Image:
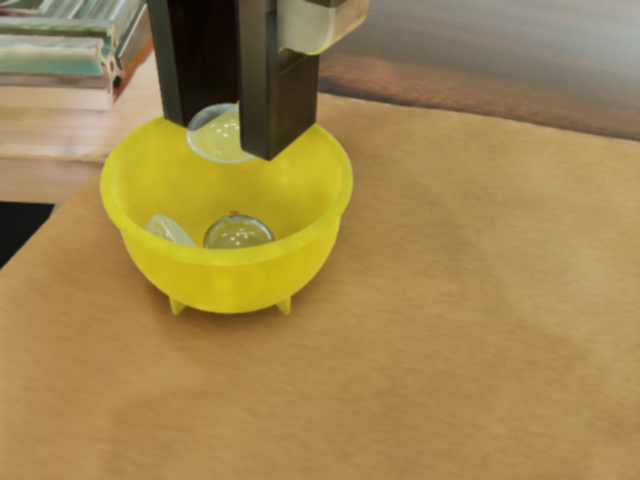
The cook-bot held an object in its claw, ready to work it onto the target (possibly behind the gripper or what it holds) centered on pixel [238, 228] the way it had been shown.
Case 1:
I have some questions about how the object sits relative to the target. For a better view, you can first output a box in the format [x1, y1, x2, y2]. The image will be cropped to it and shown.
[130, 100, 340, 310]
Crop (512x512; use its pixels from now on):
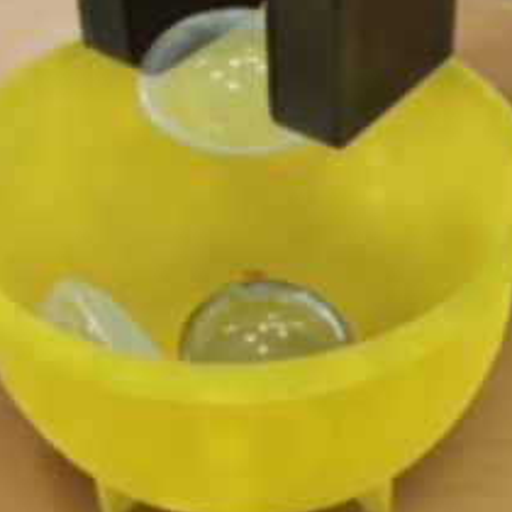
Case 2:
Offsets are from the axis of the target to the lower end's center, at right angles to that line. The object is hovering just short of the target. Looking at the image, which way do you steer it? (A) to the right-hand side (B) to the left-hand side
A
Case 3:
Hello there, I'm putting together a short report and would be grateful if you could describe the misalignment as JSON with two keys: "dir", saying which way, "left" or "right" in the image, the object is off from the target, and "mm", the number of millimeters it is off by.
{"dir": "left", "mm": 0.8}
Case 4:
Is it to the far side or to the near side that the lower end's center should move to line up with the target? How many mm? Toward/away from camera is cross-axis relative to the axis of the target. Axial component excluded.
near side, 3.2 mm
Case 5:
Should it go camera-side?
Yes.
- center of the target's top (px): (264, 312)
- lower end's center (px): (243, 104)
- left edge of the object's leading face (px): (140, 108)
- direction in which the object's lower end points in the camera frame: [-0.06, 0.71, 0.70]
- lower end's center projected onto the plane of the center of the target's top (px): (256, 293)
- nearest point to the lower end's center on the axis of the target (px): (252, 123)
